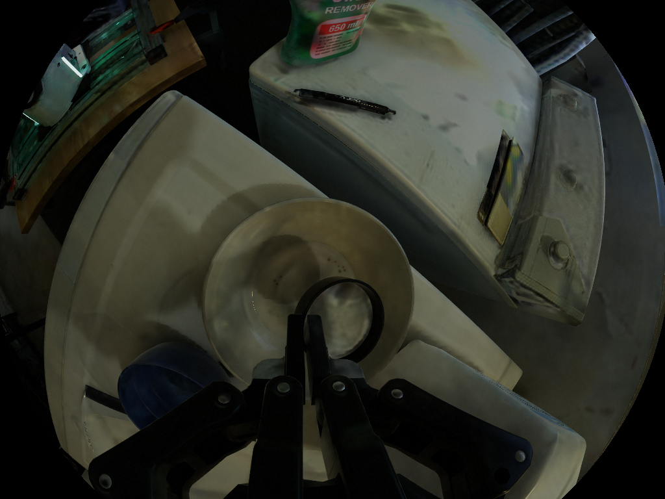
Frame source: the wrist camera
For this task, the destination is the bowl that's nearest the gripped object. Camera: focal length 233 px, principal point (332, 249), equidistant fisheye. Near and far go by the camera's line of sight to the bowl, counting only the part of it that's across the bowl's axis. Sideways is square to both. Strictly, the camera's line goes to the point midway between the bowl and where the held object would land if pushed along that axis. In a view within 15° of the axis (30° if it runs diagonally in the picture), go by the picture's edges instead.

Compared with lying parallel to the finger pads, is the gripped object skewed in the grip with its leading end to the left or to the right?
left
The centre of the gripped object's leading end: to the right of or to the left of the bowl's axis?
right
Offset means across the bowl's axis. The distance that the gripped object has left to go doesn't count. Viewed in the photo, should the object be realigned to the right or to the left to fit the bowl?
Left
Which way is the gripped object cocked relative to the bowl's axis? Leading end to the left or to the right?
left
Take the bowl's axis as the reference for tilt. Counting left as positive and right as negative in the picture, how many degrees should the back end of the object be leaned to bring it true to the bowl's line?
12.4°
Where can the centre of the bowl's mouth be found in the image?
(315, 314)
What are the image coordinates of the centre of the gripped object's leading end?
(335, 319)
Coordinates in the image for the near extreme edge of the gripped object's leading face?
(314, 283)
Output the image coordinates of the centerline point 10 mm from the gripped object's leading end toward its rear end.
(343, 324)
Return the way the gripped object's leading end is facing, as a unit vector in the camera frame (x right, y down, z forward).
[-0.44, -0.01, 0.90]
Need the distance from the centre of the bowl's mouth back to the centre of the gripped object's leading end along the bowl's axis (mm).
14.0 mm
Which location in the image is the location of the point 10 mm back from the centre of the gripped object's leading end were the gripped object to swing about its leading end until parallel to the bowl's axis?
(340, 326)
